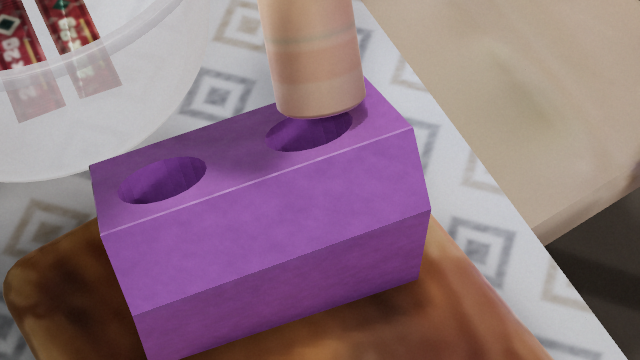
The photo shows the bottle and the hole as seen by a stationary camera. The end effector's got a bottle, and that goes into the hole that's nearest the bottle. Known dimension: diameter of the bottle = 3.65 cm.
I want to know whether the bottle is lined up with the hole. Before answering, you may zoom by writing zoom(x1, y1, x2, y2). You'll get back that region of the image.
zoom(230, 0, 440, 210)
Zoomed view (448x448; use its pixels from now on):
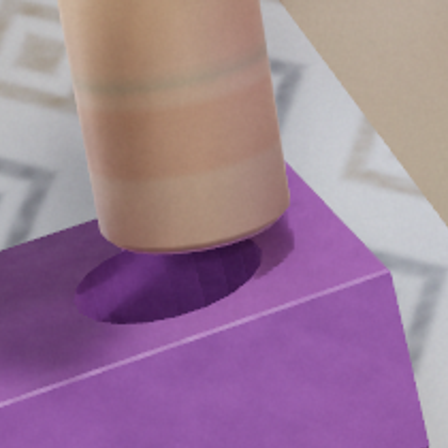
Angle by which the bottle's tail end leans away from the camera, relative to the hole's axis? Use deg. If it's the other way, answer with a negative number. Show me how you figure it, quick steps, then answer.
If it were straight, the bottle would be seen about 67° from end-on
It's seen about 73° from end-on
Its tail end leans 73 - 67 = 6° farther from the camera, so its leading end points closer to the camera
Answer: 6
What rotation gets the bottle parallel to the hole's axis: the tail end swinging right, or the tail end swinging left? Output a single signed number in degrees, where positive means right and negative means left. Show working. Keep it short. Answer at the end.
Leading end at (197, 226)
30 mm back along its center line: (171, 74)
If it were straight, that would be at (159, 82)
The difference has a component of 14.3 px right
At about 5.37 px/mm, that's 14.3 / 5.37 = 2.7 mm
Its tail end leans asin(2.7 / 30) = 5° that way, so its leading end points left
Answer: -5
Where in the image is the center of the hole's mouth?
(167, 276)
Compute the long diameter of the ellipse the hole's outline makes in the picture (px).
194 px
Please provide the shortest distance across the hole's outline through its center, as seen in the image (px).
80 px
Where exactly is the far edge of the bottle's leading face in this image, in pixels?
(189, 202)
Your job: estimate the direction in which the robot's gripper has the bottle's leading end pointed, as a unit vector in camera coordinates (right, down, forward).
[0.16, 0.92, 0.35]
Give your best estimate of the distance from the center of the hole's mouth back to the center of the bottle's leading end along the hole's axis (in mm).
8.4 mm
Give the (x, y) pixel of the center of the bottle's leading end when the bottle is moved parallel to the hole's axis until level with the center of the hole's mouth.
(207, 265)
